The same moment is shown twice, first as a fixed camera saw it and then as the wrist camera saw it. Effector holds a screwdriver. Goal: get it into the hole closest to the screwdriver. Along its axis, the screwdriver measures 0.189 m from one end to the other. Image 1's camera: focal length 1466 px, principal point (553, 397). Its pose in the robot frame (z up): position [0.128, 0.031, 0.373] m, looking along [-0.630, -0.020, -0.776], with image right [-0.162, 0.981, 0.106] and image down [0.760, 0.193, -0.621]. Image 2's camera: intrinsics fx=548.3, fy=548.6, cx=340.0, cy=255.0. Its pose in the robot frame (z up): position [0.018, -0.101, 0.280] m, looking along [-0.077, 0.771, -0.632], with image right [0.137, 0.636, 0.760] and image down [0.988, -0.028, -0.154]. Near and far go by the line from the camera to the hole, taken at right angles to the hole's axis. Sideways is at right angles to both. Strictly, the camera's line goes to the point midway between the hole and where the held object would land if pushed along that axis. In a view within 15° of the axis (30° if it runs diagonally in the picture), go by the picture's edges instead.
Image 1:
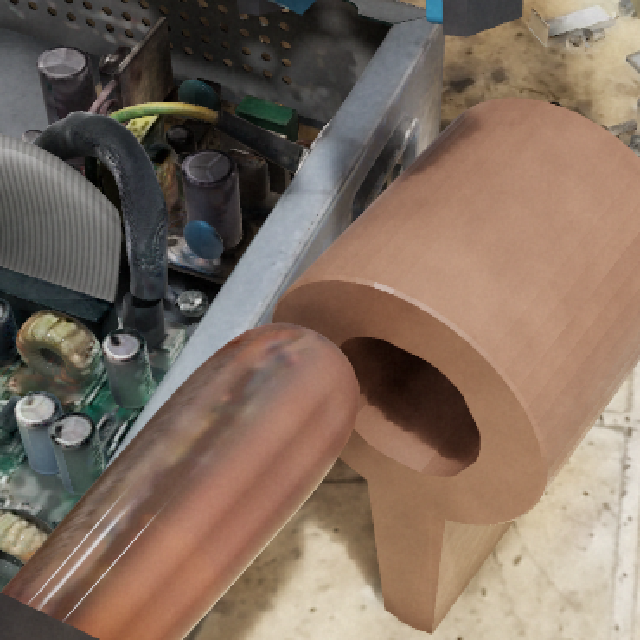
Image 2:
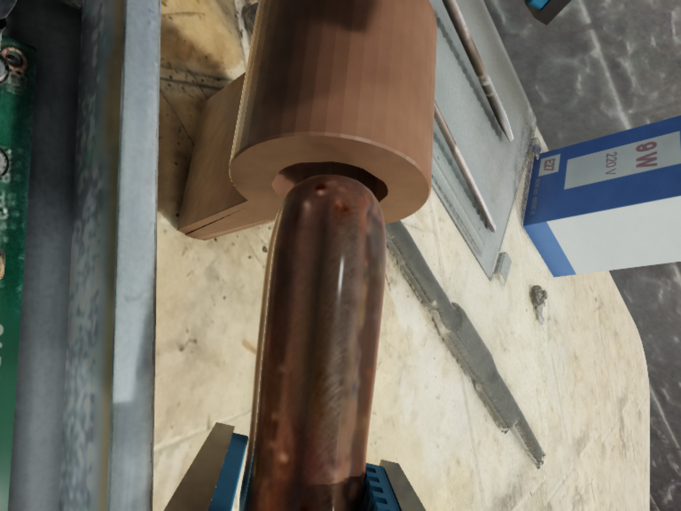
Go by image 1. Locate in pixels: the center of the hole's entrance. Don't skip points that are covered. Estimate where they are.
(403, 409)
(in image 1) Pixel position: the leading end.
(322, 356)
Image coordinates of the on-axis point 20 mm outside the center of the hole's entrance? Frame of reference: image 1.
(328, 498)
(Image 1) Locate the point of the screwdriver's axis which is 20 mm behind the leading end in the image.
(240, 448)
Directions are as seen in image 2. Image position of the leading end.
(334, 183)
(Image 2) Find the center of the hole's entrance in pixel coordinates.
(329, 189)
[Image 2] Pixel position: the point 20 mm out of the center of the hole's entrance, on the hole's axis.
(321, 264)
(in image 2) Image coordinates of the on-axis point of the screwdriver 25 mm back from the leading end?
(322, 292)
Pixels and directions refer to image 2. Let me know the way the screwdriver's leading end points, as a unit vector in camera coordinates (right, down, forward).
[0.09, -0.94, 0.32]
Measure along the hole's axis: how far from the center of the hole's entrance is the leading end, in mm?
6 mm
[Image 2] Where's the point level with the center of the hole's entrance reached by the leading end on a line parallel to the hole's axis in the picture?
(336, 159)
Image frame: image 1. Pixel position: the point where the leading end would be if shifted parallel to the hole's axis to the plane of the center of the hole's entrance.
(345, 331)
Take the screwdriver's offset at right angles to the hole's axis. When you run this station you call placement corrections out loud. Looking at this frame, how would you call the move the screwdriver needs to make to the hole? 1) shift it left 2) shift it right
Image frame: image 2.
1
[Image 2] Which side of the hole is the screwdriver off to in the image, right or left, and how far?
Right, 1 mm
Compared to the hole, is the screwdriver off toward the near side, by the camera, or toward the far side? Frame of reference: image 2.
Toward the near side, 15 mm.
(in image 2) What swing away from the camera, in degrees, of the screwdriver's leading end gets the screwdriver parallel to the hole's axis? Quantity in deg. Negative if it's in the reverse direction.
1
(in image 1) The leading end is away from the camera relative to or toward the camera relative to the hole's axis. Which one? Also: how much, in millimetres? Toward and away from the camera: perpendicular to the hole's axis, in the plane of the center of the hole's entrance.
toward, 6 mm
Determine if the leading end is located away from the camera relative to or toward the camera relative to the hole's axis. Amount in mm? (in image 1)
toward, 6 mm
